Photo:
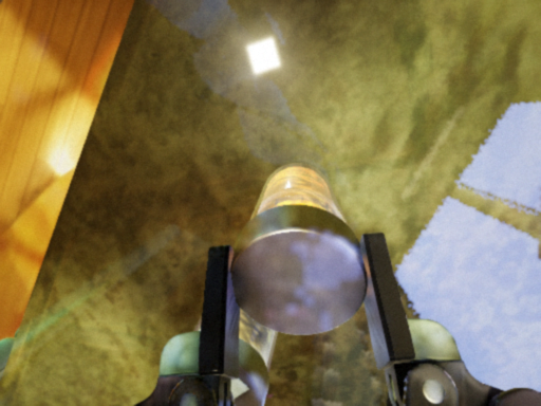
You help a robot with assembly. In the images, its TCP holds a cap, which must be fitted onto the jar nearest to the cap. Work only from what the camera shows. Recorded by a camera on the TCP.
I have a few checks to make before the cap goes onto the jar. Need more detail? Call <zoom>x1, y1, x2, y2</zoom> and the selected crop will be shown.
<zoom>160, 110, 390, 340</zoom>
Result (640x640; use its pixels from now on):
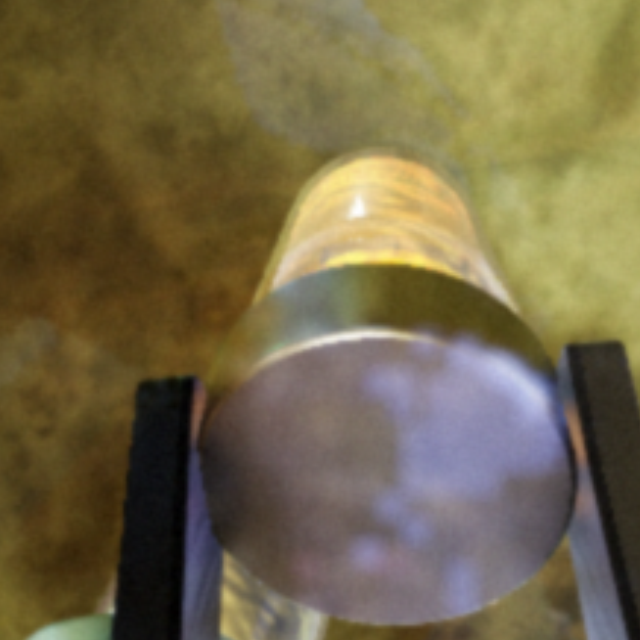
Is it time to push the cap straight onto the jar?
No. Swing the cap's back end 2.2 degrees left and 15.7 degrees toward the camera, pivoting on its leading end. Shift the cap 0.6 mm toward the camera. Then guide it straight on.
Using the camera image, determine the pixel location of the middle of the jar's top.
[382, 391]
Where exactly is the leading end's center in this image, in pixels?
[380, 419]
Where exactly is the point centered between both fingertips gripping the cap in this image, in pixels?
[372, 374]
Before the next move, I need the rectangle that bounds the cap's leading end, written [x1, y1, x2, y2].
[206, 260, 562, 550]
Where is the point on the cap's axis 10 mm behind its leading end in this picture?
[379, 473]
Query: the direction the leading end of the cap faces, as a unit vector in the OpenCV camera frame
[0.09, -0.48, 0.87]
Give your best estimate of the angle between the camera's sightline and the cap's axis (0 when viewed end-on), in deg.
38.7
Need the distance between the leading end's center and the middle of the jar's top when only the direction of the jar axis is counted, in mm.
8.2
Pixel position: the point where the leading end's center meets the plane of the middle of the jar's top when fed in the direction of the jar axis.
[382, 395]
